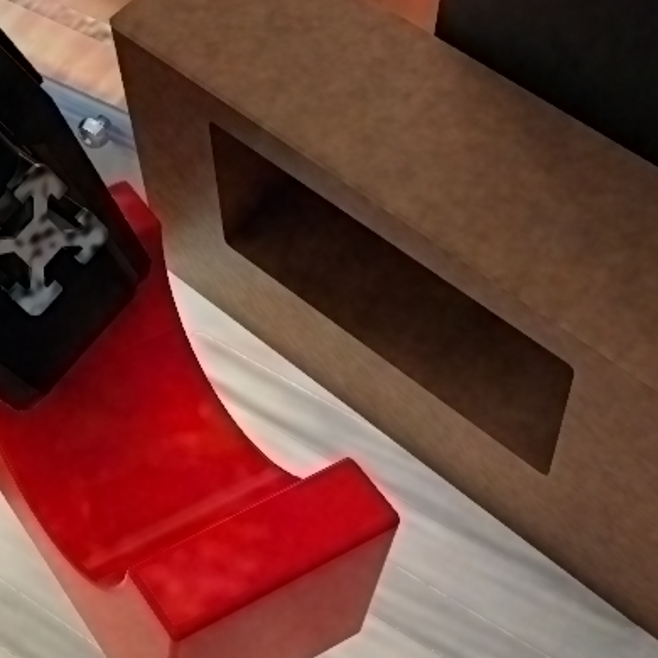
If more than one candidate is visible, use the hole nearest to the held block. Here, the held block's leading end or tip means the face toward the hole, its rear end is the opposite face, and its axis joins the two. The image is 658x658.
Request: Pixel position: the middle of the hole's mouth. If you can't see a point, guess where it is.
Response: (377, 297)

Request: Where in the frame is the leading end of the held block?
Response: (241, 400)

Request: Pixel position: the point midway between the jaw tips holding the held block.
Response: (50, 299)

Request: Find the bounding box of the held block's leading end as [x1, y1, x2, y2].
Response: [119, 173, 404, 634]

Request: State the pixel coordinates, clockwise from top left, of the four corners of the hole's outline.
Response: (207, 118), (575, 368), (548, 478), (224, 243)

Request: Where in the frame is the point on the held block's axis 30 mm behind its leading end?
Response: (38, 496)

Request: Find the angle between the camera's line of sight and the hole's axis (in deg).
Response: 65°

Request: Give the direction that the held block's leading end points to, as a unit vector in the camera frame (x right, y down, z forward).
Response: [0.86, -0.40, 0.32]

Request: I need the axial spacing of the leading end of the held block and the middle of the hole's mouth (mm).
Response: 26.3 mm

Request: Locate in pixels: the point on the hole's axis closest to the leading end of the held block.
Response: (245, 422)

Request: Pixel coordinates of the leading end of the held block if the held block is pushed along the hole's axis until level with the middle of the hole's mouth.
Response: (377, 272)

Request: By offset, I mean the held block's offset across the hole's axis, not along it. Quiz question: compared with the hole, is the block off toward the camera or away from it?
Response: Toward it

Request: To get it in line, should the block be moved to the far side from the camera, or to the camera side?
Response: To the far side from the camera, 5.4 mm.

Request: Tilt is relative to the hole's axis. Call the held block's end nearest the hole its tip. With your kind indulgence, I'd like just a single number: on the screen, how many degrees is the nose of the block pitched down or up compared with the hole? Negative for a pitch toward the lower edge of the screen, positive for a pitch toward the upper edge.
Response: -16°

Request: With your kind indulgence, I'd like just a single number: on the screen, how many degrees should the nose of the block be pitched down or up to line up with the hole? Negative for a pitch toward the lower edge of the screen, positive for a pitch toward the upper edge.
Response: +16°

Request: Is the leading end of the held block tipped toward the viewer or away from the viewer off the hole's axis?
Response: away

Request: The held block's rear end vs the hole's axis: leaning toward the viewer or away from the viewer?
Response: toward
